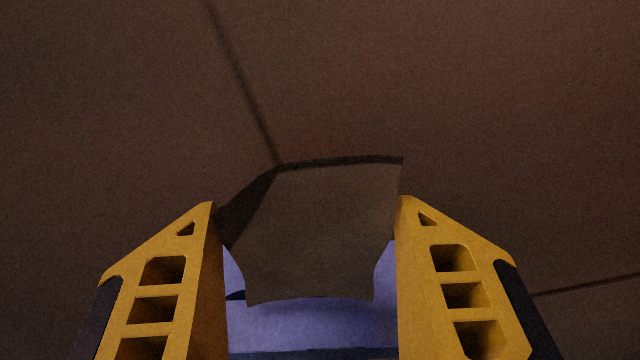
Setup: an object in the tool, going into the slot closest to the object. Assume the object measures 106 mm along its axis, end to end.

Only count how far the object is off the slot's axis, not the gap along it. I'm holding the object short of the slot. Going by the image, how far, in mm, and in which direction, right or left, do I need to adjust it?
10 mm, left
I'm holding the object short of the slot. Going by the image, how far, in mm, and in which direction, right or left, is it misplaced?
10 mm, right
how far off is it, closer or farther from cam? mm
closer, 6 mm
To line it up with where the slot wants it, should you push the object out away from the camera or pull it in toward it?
Push out
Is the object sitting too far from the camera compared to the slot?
No
